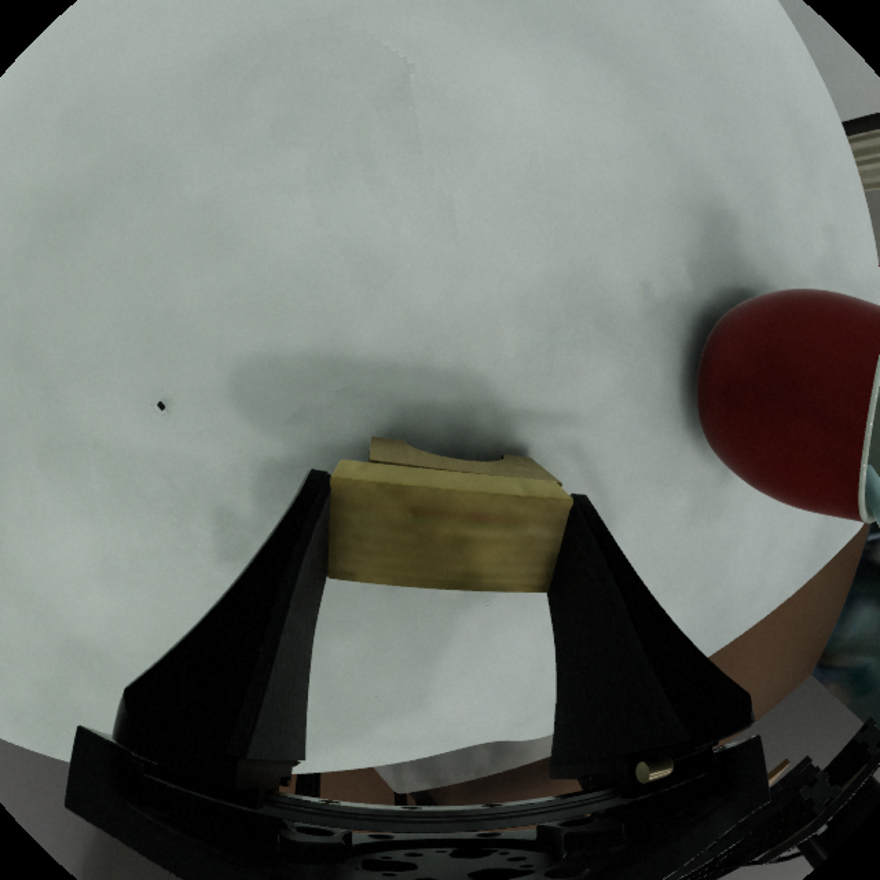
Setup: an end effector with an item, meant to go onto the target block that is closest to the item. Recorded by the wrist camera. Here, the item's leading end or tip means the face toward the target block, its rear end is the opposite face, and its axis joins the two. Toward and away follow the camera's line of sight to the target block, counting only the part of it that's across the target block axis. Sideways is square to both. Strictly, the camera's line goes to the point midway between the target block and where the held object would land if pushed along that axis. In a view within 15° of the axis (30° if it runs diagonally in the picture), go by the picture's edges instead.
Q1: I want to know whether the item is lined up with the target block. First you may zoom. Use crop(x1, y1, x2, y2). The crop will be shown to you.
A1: crop(250, 280, 720, 750)
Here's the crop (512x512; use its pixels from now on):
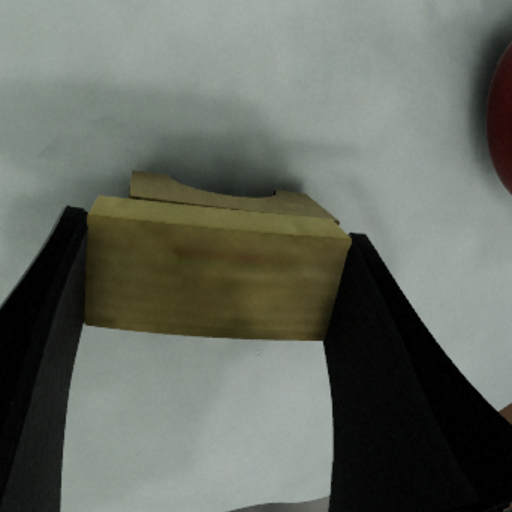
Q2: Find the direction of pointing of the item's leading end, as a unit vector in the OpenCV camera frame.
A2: [-0.08, -0.24, 0.97]
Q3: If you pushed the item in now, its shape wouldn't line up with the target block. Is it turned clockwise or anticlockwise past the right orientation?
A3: It's turned anticlockwise past it.
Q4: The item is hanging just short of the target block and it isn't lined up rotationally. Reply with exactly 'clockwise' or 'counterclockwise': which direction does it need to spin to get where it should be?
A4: clockwise
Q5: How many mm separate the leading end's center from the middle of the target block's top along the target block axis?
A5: 5.3 mm
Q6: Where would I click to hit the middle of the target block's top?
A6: [231, 259]
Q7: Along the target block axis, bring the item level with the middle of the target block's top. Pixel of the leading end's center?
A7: [208, 251]
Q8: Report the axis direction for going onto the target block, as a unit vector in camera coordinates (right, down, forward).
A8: [-0.14, -0.25, 0.96]
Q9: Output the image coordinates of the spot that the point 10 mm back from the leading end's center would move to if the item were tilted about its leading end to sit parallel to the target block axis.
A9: [218, 278]
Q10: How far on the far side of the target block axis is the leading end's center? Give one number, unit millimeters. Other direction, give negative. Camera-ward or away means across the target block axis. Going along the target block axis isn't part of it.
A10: -4.9
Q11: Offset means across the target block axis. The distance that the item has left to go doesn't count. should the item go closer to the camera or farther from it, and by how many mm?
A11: farther from the camera, 4.9 mm
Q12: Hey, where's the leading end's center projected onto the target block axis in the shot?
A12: [235, 268]
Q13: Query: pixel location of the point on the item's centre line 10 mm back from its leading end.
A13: [215, 278]
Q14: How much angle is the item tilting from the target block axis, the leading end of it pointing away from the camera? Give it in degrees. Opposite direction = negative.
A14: 2
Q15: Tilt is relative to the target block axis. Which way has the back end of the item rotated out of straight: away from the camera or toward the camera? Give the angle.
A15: Toward the camera, 2°
